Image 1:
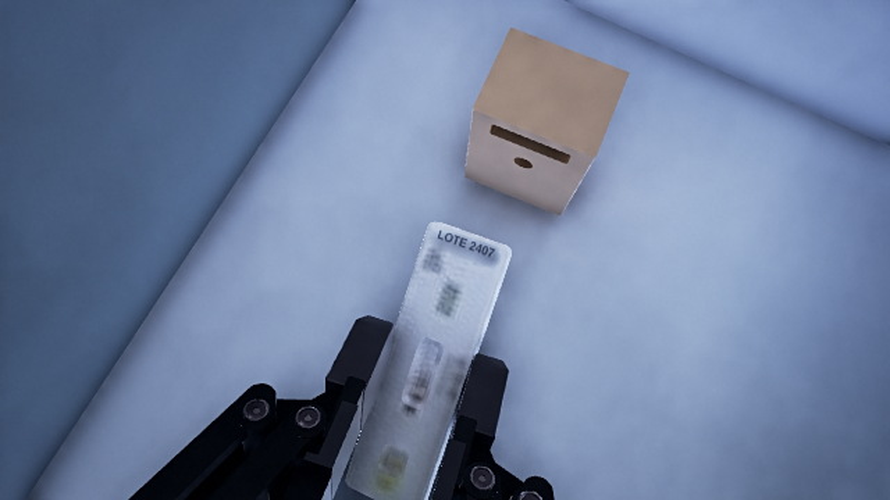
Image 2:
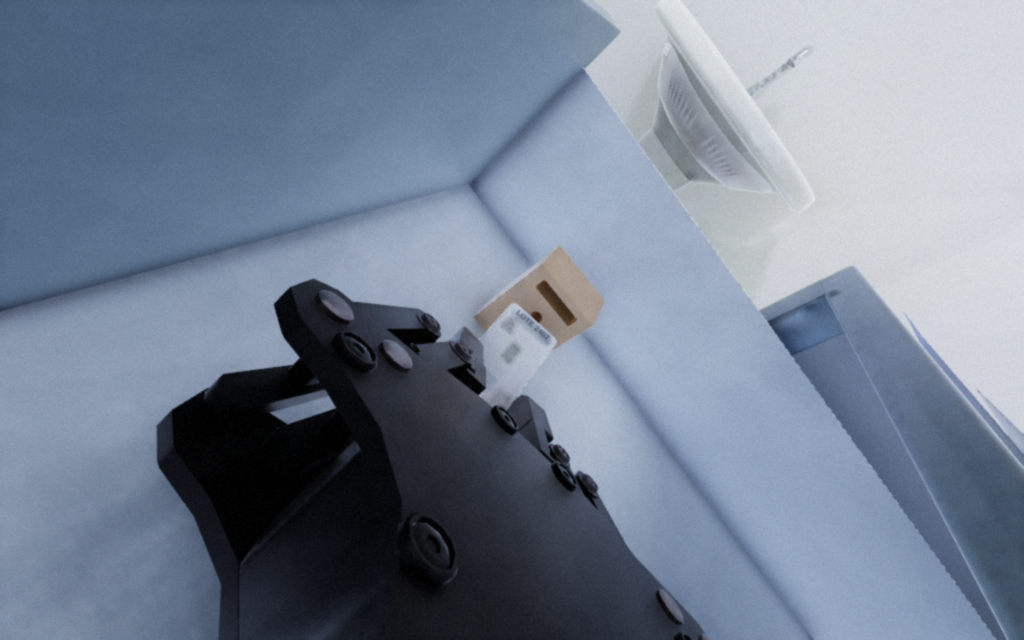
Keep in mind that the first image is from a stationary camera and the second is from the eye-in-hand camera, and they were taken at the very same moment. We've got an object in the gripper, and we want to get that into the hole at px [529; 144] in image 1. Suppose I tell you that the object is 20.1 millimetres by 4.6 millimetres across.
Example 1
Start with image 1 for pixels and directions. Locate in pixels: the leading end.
(471, 233)
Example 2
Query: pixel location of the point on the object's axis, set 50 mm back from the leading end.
(404, 433)
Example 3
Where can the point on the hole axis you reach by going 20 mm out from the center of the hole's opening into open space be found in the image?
(498, 214)
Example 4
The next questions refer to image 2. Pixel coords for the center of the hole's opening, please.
(556, 303)
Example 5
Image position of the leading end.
(533, 323)
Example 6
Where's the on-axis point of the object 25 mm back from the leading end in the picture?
(491, 375)
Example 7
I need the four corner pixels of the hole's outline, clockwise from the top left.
(535, 286), (544, 279), (577, 320), (567, 326)
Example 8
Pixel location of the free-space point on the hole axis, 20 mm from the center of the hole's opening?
(540, 326)
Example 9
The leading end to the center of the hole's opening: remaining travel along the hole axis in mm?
28 mm
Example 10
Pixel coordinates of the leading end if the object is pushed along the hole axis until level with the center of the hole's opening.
(556, 291)
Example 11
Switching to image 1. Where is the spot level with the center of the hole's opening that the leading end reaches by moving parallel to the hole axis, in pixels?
(516, 131)
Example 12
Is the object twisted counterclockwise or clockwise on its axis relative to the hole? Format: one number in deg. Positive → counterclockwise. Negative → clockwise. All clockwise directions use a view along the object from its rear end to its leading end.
10
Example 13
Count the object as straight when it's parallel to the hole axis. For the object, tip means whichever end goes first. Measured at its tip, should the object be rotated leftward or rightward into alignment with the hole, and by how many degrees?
Rightward, 5°
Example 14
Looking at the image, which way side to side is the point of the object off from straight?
Left
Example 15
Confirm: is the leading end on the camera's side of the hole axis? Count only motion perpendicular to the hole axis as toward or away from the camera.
Yes
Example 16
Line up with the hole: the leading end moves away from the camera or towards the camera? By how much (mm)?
Away, 3 mm
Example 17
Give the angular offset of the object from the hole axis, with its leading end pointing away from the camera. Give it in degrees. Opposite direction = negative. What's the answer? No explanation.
-22
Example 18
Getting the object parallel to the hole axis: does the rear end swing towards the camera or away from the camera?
Towards
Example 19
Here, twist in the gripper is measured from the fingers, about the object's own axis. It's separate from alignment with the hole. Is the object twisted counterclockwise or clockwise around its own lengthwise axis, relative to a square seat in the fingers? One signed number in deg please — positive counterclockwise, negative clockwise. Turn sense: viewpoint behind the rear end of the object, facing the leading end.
11
